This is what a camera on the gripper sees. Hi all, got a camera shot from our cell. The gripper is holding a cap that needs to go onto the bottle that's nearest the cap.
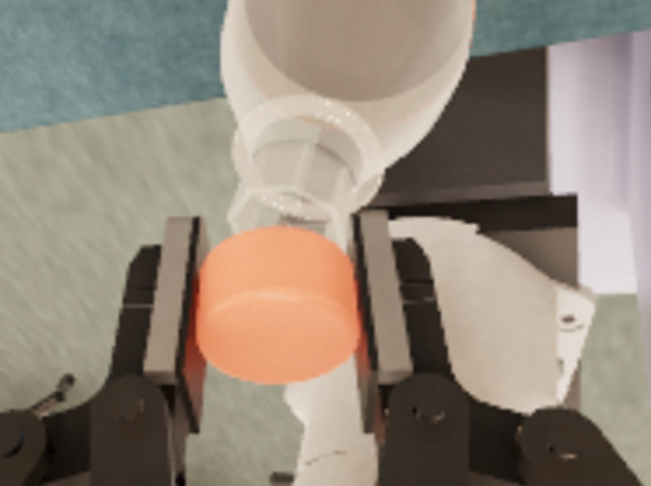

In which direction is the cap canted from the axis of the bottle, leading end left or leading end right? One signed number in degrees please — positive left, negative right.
14
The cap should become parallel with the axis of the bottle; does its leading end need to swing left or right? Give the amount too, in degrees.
right, 14°
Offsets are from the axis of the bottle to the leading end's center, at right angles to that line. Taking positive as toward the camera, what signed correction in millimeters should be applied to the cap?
+3 mm
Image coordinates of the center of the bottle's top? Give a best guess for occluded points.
(286, 230)
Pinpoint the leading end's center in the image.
(276, 273)
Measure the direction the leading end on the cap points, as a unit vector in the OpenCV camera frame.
[0.03, -0.79, 0.61]
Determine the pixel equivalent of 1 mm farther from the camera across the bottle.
3.6
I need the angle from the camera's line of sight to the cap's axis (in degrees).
51°
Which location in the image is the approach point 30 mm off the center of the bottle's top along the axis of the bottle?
(248, 350)
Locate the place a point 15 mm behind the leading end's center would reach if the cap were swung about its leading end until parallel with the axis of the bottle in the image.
(257, 333)
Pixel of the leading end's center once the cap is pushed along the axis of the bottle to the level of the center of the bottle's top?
(285, 243)
